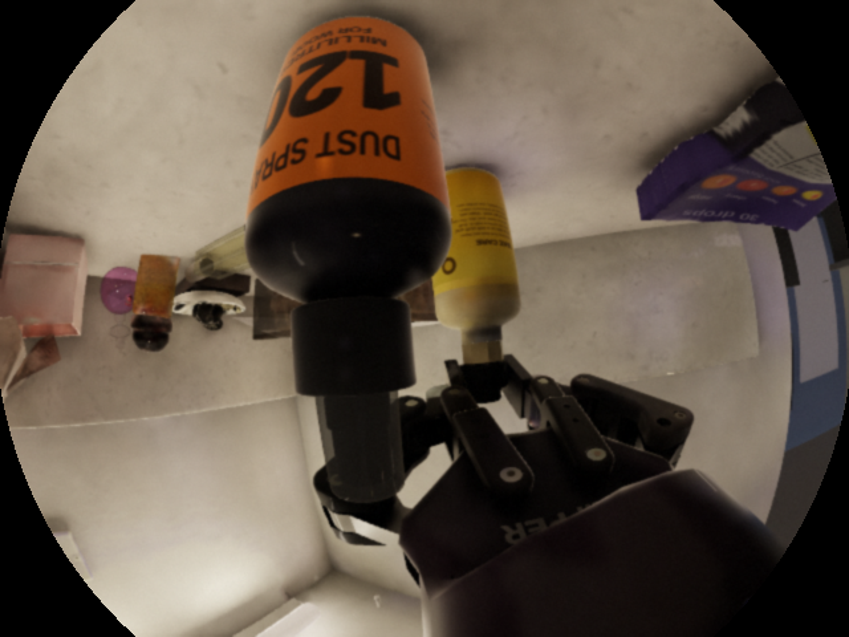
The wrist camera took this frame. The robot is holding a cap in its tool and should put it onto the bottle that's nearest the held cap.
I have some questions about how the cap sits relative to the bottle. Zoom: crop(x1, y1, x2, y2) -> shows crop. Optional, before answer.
crop(440, 310, 580, 450)
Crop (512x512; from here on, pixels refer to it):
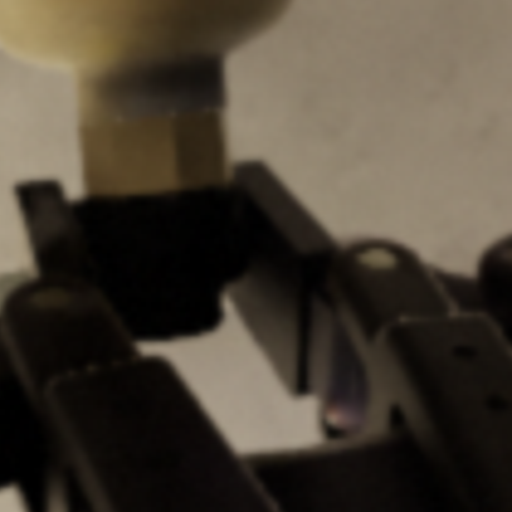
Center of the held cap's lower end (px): (149, 193)
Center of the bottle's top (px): (160, 187)
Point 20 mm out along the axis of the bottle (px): (172, 322)
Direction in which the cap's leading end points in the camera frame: [-0.09, -0.99, 0.11]
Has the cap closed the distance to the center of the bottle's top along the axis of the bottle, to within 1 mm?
Yes
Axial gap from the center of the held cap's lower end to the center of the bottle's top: 0.8 mm
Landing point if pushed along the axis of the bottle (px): (148, 188)
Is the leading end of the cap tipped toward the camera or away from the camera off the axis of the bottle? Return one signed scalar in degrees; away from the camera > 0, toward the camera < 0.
+0.7
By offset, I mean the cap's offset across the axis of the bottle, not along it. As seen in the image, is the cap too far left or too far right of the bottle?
Too far left
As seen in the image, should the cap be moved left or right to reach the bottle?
Right
